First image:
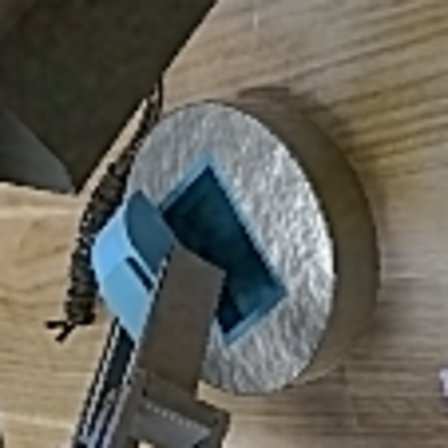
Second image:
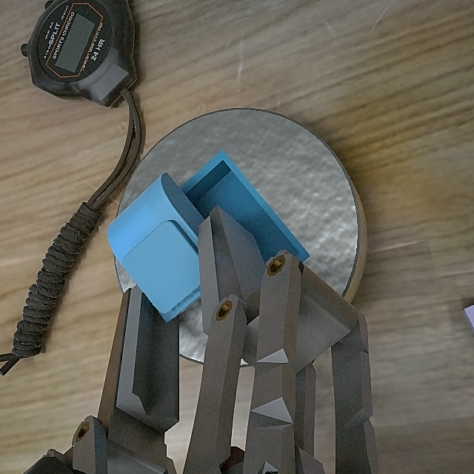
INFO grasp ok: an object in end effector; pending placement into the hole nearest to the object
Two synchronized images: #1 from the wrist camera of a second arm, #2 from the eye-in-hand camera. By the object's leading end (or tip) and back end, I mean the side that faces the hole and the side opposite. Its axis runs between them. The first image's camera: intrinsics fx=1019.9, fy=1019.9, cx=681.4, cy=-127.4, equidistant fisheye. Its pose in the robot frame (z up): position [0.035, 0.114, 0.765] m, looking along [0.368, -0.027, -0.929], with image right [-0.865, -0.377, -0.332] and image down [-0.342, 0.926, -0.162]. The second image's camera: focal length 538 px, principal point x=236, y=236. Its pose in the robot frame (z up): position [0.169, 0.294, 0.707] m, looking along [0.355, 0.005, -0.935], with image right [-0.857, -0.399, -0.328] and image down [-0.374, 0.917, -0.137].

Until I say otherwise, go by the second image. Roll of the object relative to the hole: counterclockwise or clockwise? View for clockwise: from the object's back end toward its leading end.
Clockwise
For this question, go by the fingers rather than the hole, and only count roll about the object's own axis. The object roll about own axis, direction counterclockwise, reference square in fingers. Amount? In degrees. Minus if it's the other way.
-1.7
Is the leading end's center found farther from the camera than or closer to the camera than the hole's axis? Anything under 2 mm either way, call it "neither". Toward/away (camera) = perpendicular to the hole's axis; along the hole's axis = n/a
Farther
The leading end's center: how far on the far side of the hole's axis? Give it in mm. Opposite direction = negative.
14.6
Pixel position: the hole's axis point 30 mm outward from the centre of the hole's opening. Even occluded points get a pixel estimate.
x=198, y=222
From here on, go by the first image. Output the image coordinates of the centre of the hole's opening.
x=216, y=251
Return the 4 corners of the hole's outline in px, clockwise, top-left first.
x=209, y=163, x=280, y=288, x=225, y=336, x=160, y=215
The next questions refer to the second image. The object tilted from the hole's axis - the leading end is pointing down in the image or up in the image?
Up
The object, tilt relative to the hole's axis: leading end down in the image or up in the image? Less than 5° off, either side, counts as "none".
Up
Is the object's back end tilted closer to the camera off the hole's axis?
Yes
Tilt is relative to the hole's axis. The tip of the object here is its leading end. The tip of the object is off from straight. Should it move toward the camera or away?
toward
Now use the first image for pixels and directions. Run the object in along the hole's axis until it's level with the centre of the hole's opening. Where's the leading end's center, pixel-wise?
x=185, y=256
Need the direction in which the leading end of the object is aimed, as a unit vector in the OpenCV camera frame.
[0.28, -0.10, 0.96]
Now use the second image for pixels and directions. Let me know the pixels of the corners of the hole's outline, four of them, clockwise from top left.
x=160, y=216, x=222, y=159, x=299, y=252, x=230, y=311
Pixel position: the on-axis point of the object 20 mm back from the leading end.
x=155, y=249
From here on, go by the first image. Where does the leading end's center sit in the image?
x=161, y=260
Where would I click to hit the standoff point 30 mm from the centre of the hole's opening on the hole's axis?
x=156, y=261
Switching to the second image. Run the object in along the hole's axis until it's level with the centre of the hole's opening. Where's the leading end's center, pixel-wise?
x=189, y=245
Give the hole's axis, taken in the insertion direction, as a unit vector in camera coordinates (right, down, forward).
[0.33, 0.14, 0.93]
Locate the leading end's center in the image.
x=176, y=242
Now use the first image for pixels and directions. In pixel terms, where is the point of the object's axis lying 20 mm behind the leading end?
x=124, y=281
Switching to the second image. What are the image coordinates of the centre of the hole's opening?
x=226, y=233
